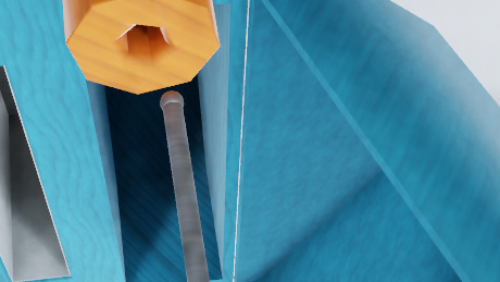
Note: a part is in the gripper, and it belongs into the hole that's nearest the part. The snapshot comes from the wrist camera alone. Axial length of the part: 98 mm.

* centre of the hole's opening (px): (144, 46)
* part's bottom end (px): (170, 93)
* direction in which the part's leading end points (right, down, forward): [-0.15, -0.88, 0.45]
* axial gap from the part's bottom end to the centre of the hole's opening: 7.6 mm
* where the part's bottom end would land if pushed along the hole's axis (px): (165, 54)
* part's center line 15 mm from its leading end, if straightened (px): (181, 176)

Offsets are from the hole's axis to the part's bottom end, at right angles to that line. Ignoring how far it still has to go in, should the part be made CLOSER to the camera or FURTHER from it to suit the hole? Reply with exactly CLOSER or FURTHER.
CLOSER

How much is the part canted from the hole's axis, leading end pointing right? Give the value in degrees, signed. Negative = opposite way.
-0.7
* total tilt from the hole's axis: 0.7°
